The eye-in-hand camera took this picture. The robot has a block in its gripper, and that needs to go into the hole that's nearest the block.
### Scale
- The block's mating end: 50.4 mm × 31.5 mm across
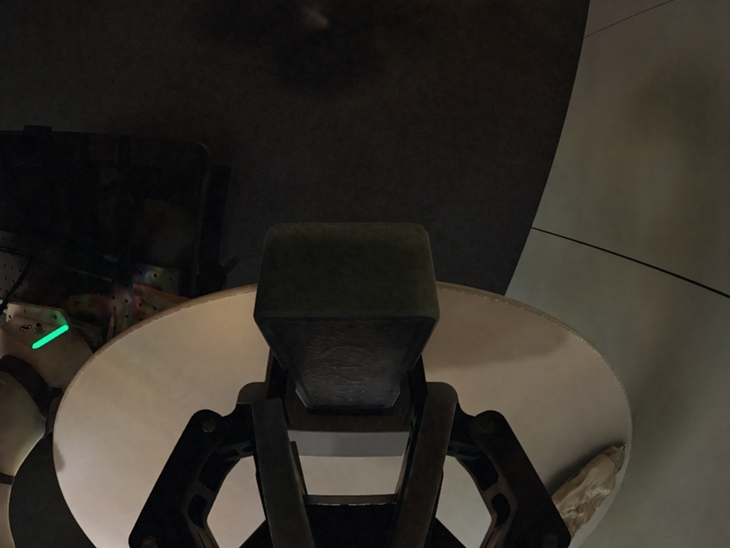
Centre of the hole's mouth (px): (348, 391)
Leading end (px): (348, 384)
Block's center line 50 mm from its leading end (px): (348, 357)
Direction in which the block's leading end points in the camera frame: [-0.04, 0.53, 0.84]
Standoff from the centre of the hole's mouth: 8.2 mm
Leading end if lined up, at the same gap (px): (349, 384)
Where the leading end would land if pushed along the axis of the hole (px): (347, 391)
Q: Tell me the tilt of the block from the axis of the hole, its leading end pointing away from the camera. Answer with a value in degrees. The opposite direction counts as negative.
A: 17.6
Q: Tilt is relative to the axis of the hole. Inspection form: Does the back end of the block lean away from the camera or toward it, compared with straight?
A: The back end leans 17.6° toward the camera.
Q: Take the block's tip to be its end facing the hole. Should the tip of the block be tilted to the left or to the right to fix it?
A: The tip should be tilted to the left.
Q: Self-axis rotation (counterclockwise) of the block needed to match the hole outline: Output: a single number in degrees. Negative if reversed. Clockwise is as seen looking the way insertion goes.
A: 0.0
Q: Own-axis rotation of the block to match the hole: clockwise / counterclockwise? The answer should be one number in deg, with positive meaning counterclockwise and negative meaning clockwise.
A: 0.0
